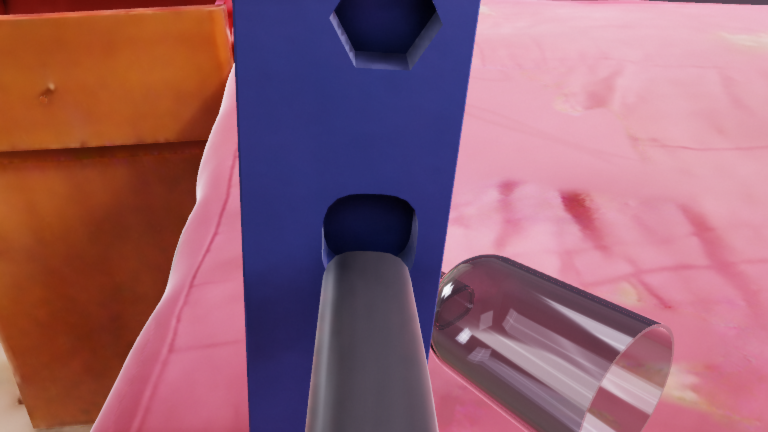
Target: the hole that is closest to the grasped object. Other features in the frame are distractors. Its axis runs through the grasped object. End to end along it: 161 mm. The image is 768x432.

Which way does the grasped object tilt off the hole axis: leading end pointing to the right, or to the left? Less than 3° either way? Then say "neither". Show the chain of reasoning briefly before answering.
Leading end at (365, 298)
30 mm back along its center line: (368, 362)
If it were straight, that would be at (369, 392)
The difference has a component of 0.0 px to the left
At about 5.07 px/mm, that's 0.0 / 5.07 = 0.0 mm
Its rear end leans asin(0.0 / 30) = 0° that way
=> neither
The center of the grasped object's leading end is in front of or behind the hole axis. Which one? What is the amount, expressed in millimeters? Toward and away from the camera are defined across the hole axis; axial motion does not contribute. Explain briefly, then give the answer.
Leading end at (365, 298), hole at (369, 242)
Gap along the axis ≈ 12.1 mm
Pushed straight in, it lands at (364, 269)
Its miss has a component of 26.8 px away from the viewer
Scale that way ≈ 3.3 px/mm
Offset = 26.8 / 3.3 = 8.1 mm
=> Behind, 8.1 mm
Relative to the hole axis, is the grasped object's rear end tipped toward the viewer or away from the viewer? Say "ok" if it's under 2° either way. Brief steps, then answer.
If it were straight, the grasped object would be seen about 38° from end-on
It's seen about 24° from end-on
Its rear end leans 38 - 24 = 14° toward the viewer, so its leading end points away from the viewer
=> Toward
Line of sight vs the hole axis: 33°
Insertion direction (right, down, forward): [-0.05, -0.52, 0.85]
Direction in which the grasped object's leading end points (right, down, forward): [-0.04, -0.30, 0.95]
